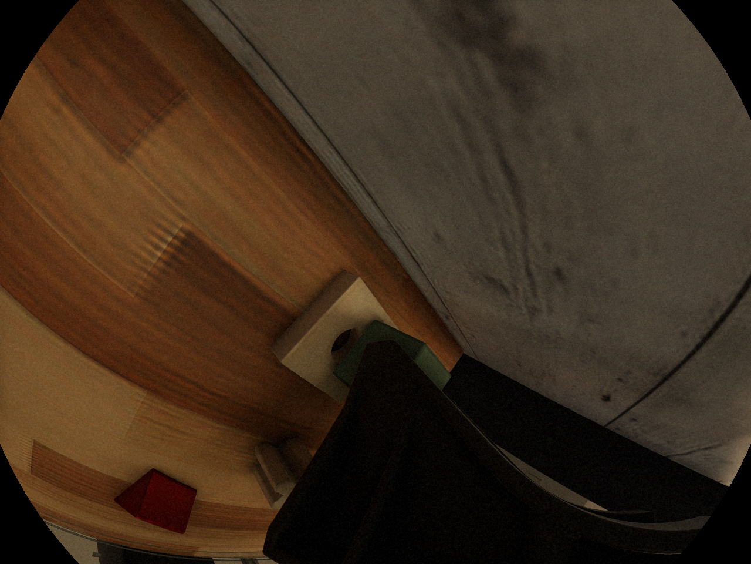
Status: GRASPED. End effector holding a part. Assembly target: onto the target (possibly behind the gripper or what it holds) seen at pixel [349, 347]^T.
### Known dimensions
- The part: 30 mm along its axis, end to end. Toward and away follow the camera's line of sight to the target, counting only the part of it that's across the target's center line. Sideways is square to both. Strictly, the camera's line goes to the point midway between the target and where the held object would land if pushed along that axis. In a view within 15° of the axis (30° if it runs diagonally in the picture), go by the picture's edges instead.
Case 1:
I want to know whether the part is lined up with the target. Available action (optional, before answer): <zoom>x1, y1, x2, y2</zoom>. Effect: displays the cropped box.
<zoom>210, 210, 440, 440</zoom>
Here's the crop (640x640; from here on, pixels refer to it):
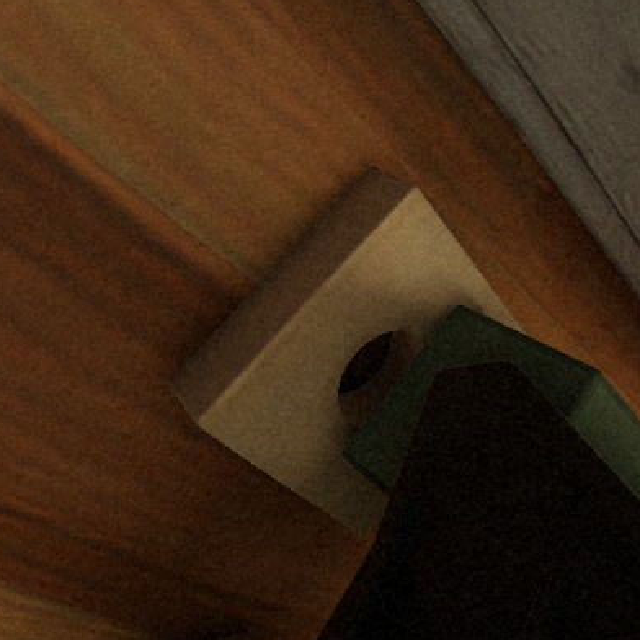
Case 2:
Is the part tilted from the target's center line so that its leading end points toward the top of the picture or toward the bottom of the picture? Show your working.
Leading end at [448, 420]
10 mm back along its center line: [488, 447]
If it were straight, that would be at [488, 452]
The difference has a component of 3.9 px toward the top of the picture
At about 6.62 px/mm, that's 3.9 / 6.62 = 0.6 mm
Its tail end leans asin(0.6 / 10) = 3° that way, so its leading end points toward the bottom of the picture
Final answer: Down
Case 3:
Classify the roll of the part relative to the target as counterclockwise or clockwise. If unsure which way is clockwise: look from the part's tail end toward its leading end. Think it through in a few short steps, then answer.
Across its leading end, its midline runs from [392, 492] to [502, 348]
Matched to the target, that would run from [390, 491] to [504, 350]
So it's rolled about 2° counterclockwise
Final answer: Counterclockwise
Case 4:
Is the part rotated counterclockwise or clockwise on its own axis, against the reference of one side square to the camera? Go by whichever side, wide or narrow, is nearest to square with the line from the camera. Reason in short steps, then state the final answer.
Across its leading end, its midline runs from [392, 492] to [502, 348]
Square to the camera, that would run from [396, 495] to [499, 345]
So it's rolled about 5° clockwise
Final answer: Clockwise
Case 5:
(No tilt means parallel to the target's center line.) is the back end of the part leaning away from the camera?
no
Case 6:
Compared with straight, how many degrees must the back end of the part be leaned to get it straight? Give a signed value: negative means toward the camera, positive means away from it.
+4°
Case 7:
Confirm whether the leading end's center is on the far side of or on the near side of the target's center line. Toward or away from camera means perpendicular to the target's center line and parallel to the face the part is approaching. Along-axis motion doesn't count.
Far side
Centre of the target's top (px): [388, 382]
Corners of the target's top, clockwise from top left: [416, 184], [536, 343], [368, 538], [195, 425]
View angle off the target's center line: 45°
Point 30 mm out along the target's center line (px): [523, 490]
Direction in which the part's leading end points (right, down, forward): [-0.61, -0.20, 0.76]
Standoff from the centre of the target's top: 2.4 mm
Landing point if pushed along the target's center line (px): [439, 413]
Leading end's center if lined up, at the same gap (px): [397, 389]
